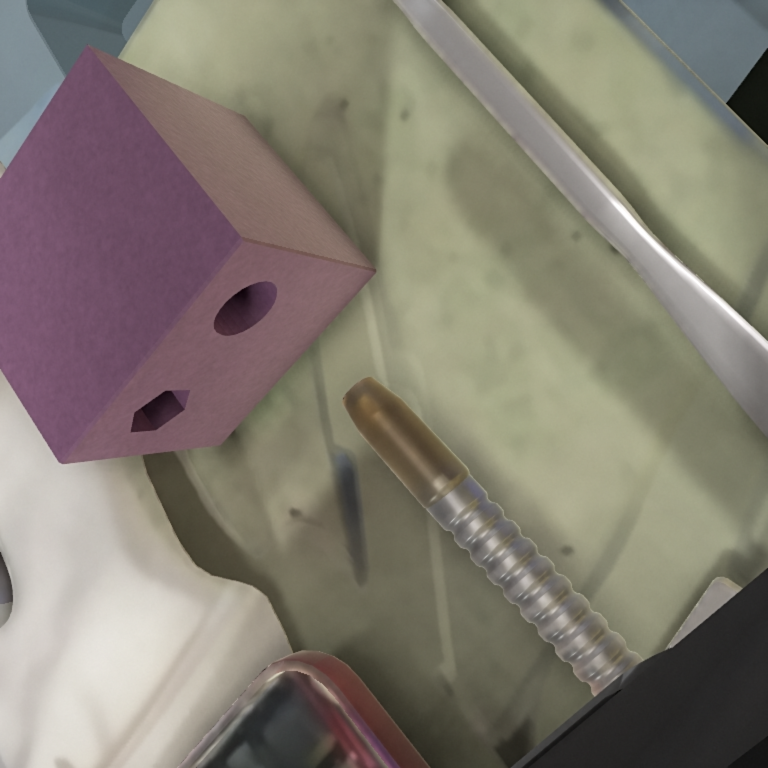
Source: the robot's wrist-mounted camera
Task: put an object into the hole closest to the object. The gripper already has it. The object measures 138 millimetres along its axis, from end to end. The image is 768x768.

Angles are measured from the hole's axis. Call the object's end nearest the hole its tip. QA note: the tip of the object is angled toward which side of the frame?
Left

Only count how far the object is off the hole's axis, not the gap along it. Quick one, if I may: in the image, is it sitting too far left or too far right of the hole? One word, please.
right

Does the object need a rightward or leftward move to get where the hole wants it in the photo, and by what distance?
Leftward, 5.6 mm

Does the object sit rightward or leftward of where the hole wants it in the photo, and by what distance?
Rightward, 5.6 mm

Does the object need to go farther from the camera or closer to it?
Farther from the camera, by 2.6 mm.

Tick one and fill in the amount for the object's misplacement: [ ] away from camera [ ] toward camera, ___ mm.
Toward camera, 2.6 mm
